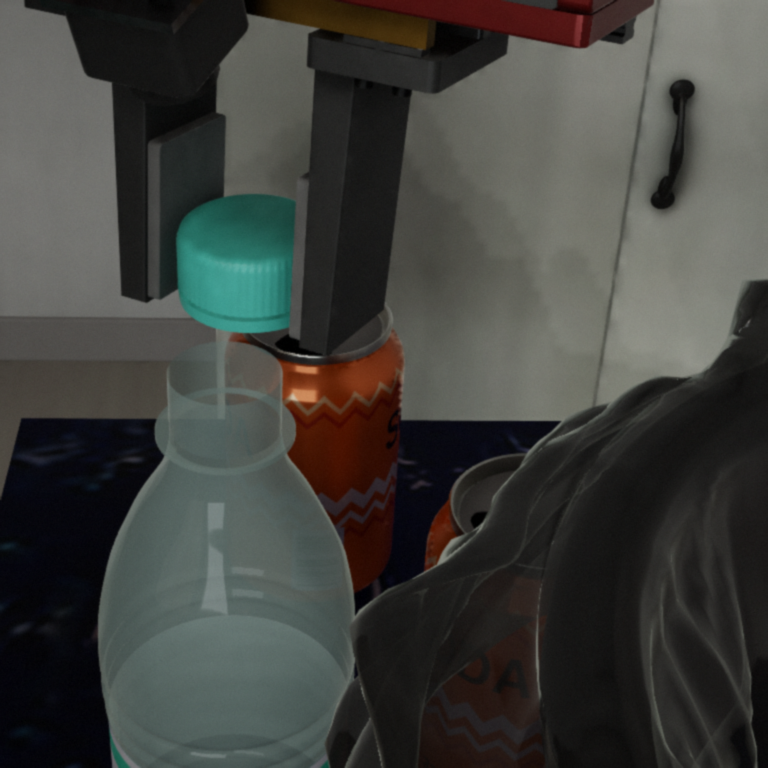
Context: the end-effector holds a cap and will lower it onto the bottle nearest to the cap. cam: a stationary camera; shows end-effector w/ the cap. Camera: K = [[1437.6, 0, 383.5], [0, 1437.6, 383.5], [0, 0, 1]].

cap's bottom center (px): (253, 291)
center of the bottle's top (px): (225, 425)
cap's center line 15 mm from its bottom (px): (251, 233)
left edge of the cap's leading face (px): (178, 294)
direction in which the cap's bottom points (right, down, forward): [-0.01, 0.81, 0.59]
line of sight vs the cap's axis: 58°
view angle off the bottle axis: 54°
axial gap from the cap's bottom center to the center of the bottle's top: 28.2 mm
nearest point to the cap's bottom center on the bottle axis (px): (224, 319)
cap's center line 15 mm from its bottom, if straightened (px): (253, 232)
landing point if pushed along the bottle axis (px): (253, 395)
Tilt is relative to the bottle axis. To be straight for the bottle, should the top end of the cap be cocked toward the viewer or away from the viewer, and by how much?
Away from the viewer, 2°
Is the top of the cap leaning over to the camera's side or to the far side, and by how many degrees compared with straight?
To the camera's side, 2 degrees.
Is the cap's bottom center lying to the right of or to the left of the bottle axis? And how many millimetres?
right, 6.6 mm
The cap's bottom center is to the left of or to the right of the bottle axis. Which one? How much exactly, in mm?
right, 6.6 mm
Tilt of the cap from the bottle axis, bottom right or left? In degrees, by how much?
right, 2°
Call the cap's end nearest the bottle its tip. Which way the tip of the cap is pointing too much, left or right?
It points too much to the right.
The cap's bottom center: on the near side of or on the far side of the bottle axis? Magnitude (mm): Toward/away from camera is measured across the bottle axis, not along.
far side, 12.0 mm
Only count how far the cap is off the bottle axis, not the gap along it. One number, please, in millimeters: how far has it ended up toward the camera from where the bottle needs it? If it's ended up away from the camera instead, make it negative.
-12.0 mm
